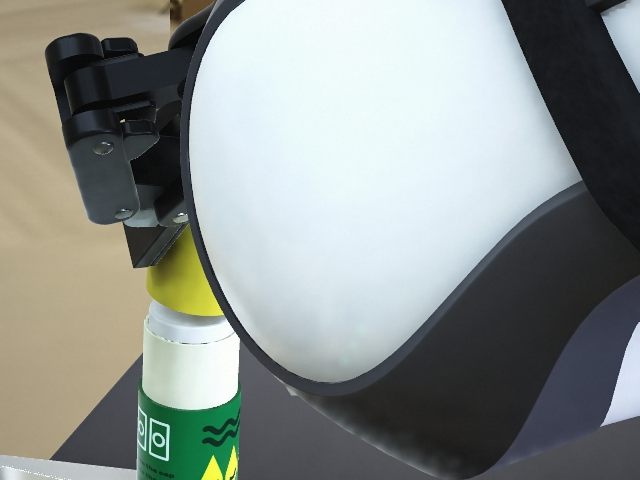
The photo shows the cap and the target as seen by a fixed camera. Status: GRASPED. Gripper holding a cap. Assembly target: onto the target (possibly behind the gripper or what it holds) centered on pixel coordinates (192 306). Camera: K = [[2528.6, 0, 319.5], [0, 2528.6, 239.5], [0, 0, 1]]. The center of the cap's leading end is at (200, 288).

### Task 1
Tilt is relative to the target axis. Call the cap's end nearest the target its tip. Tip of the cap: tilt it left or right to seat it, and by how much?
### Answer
Right by 3°
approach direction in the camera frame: [-0.05, 0.90, 0.43]
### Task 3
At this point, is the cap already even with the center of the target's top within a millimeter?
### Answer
no
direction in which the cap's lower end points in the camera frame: [-0.11, 0.88, 0.47]
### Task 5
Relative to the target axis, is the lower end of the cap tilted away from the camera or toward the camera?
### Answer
away
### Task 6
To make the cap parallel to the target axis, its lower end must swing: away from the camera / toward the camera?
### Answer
toward
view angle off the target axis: 63 degrees
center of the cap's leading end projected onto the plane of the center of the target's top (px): (200, 304)
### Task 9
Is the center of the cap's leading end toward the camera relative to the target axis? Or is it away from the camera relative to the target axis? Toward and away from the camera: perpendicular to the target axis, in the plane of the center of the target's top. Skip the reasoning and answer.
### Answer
away
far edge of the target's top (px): (193, 287)
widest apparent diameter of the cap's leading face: 110 px
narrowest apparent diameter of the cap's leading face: 54 px
